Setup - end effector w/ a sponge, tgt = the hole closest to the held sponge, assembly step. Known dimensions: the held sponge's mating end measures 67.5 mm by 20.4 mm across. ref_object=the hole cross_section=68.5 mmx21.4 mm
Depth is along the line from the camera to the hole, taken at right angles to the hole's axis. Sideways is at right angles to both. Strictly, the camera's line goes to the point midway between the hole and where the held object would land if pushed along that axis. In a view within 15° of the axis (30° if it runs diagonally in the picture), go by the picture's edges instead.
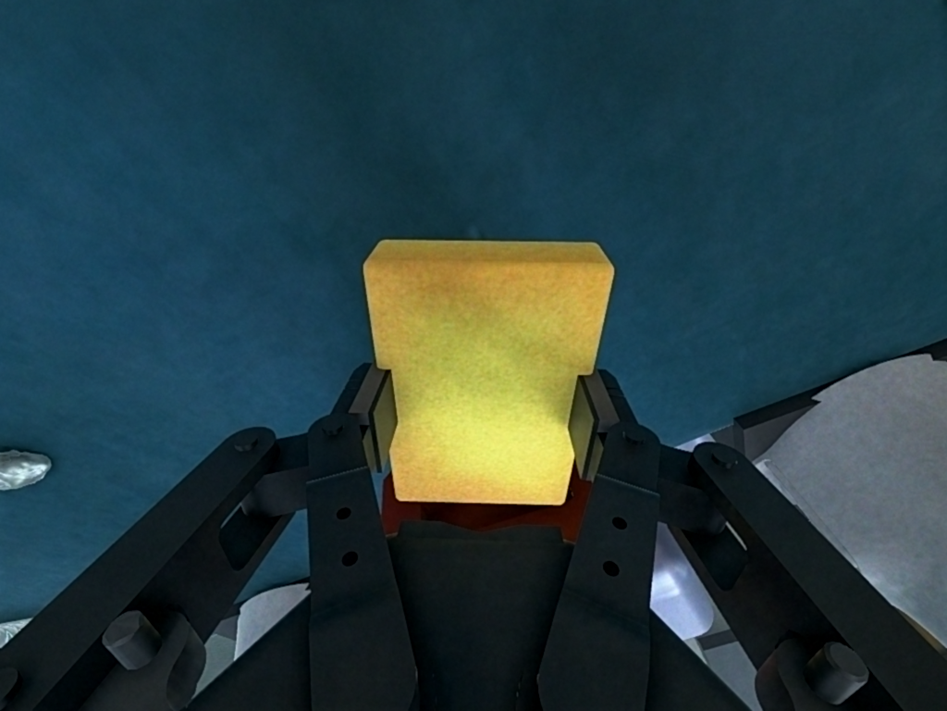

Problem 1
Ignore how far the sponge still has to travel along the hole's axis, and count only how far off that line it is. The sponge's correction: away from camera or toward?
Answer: Away from the camera.
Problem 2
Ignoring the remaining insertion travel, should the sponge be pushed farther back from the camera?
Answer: Yes.
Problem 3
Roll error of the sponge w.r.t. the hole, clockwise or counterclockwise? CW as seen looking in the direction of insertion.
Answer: clockwise
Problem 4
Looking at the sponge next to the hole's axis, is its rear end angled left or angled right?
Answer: right
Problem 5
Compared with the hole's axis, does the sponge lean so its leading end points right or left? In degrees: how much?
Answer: 19° left
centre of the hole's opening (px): [492, 500]
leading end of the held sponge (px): [480, 483]
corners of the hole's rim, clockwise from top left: [420, 502], [558, 457], [574, 498], [421, 546]
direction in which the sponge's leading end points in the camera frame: [0.01, 0.83, 0.56]
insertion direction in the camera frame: [0.31, 0.73, 0.60]
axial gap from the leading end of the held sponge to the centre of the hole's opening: 16.0 mm
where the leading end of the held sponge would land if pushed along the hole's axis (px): [491, 503]
